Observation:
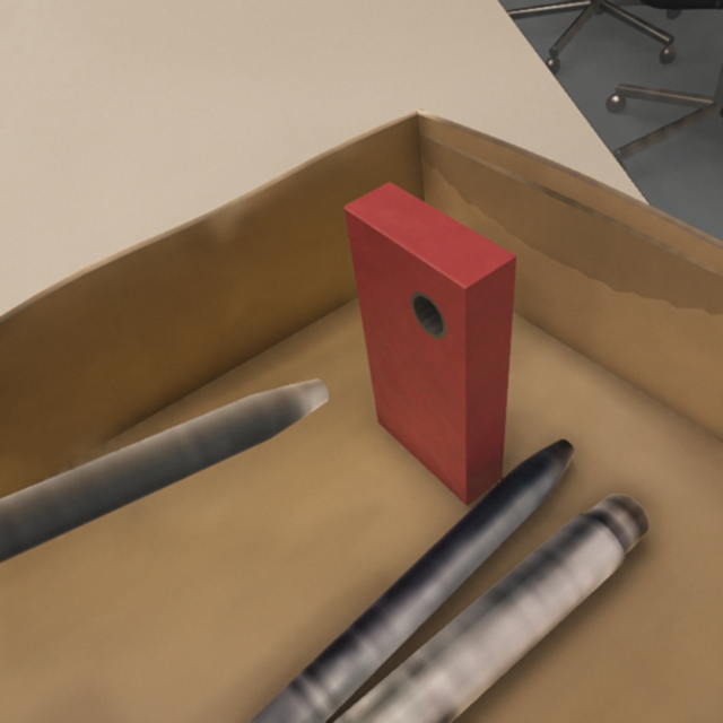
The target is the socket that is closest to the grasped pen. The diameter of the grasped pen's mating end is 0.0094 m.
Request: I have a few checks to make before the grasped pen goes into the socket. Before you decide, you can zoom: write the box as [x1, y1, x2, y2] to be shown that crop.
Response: [190, 230, 530, 570]
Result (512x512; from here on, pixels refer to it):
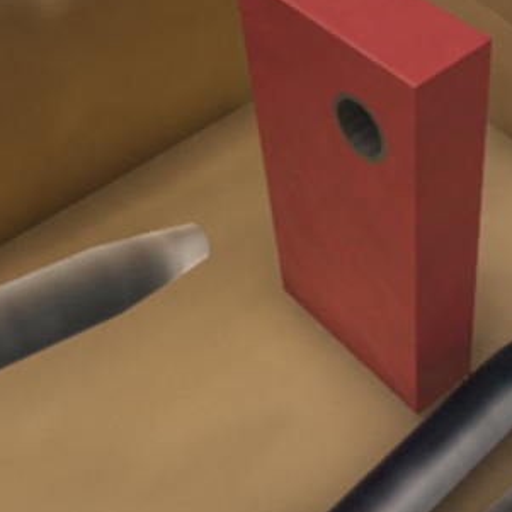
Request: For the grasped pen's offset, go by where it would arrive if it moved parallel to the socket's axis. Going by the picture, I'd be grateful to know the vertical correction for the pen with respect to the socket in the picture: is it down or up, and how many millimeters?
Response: Up, 1.2 mm
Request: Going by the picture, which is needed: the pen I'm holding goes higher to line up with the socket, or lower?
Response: higher
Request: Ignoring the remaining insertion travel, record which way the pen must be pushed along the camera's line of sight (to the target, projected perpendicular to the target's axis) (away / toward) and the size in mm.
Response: Toward, 1.9 mm
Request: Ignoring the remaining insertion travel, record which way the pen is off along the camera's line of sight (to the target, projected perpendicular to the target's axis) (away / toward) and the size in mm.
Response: Away, 1.9 mm
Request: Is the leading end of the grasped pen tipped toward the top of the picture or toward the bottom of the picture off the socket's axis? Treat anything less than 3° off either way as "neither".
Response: Down
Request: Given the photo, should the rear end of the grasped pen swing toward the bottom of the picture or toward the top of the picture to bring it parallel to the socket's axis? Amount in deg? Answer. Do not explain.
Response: 8° down
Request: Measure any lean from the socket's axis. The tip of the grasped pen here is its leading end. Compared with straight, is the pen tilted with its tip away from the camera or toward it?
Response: It's tilted with its tip away from the camera.
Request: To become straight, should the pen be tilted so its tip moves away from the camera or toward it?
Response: It should be tilted so its tip moves toward the camera.
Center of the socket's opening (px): x=359, y=128
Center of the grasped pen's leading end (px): x=198, y=240
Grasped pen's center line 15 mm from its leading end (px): x=115, y=276
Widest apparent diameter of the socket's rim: 66 px
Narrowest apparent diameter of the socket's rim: 31 px
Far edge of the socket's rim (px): x=346, y=136
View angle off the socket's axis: 63°
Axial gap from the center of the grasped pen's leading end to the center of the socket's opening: 33.3 mm
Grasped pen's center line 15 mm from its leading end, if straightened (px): x=118, y=292
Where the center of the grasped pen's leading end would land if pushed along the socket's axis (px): x=358, y=137
